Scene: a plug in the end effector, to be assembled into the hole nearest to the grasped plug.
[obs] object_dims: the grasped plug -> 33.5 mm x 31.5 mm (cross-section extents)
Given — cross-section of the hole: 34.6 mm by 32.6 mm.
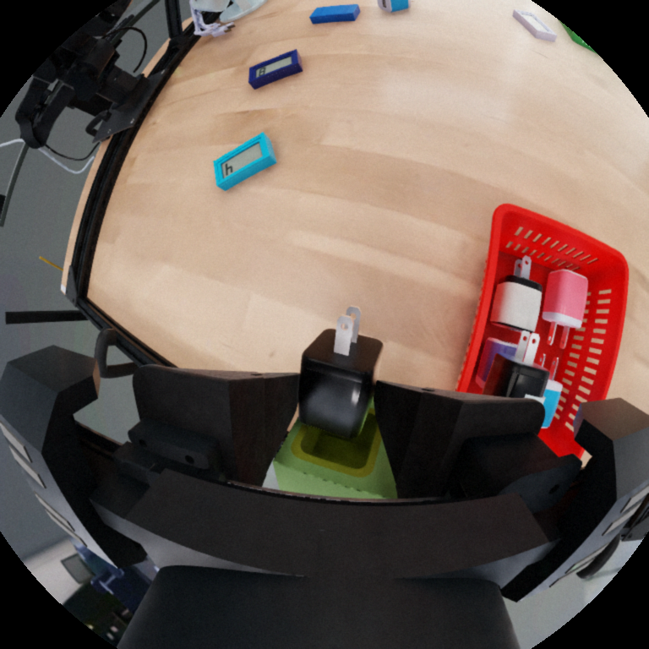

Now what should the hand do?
Tilt the plug's rear end 9° nearer to the camera, pivoting on its leading end. Shift the plug 0.004 m to the right and 0.010 m nearer to the camera. Then push it straight in.
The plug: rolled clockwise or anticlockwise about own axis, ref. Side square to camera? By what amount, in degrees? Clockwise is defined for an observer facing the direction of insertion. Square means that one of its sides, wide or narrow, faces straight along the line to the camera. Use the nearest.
Clockwise, 13°
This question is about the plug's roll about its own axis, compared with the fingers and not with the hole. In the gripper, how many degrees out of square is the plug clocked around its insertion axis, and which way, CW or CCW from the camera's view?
16° CW
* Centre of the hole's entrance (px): (341, 432)
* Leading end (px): (336, 413)
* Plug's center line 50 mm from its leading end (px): (349, 323)
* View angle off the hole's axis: 34°
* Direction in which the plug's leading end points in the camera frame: [-0.08, 0.91, 0.40]
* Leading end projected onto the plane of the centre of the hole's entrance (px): (335, 416)
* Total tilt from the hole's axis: 9°
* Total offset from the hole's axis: 0.011 m
